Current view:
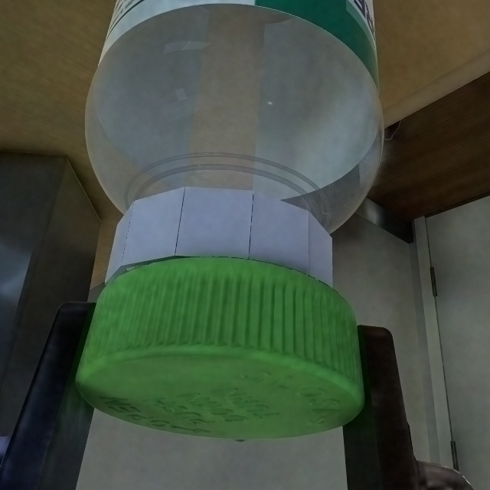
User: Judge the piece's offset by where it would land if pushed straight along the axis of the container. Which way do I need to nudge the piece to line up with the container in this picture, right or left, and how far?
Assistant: Left, 2 mm
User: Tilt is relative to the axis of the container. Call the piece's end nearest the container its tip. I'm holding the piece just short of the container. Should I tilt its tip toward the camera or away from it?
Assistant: Toward the camera.
